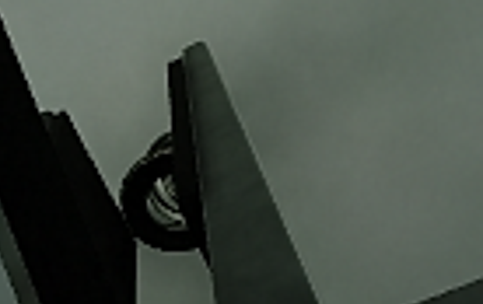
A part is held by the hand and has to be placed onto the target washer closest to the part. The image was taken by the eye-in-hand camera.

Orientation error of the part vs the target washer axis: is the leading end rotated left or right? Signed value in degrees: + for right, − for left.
-18.7
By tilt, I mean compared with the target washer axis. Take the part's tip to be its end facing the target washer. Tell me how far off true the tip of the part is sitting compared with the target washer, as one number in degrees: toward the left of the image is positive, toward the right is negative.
18.7°
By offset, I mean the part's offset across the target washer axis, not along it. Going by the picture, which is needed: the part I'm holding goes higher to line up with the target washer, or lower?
lower
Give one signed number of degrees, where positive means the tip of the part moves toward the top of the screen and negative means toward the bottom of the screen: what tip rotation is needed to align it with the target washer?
-9.7
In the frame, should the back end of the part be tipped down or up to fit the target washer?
up
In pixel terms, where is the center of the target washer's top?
x=187, y=177
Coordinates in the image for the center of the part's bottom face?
x=175, y=197
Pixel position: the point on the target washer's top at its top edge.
x=187, y=129
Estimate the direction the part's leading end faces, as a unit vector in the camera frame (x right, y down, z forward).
[0.01, -0.33, 0.94]
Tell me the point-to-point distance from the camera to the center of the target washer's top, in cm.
17.3 cm
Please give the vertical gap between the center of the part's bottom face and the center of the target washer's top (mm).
21.3 mm
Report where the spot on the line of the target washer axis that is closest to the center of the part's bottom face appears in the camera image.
x=152, y=206
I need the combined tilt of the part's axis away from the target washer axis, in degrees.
21.2 deg
